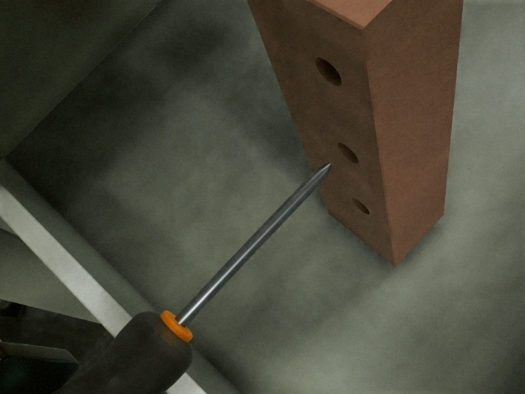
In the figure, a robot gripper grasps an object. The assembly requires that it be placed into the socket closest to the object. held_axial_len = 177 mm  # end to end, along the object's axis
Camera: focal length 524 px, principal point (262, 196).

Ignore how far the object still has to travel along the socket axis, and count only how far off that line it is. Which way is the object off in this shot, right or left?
It's off to the left.

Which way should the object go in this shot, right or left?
It should go right.

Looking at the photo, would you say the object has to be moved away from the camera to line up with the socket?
Yes

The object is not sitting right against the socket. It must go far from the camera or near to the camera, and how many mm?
Far from the camera, by 2.4 mm.
